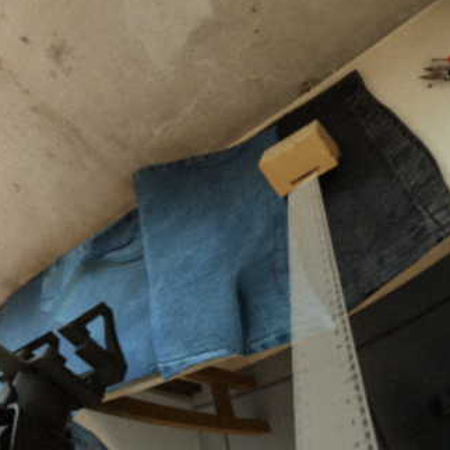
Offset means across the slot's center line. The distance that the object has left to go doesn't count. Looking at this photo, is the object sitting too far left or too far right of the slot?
It's sitting too far left.

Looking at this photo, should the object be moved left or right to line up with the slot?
It should be moved right.

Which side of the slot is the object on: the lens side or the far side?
the lens side

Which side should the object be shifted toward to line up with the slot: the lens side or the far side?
the far side

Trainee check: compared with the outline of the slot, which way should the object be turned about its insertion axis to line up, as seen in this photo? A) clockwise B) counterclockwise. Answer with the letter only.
A

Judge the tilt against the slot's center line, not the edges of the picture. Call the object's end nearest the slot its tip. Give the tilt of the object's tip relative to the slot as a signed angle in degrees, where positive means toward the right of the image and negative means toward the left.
-5°

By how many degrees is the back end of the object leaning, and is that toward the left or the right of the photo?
5°, toward the right.

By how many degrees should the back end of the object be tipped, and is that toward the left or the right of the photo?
5°, toward the left.
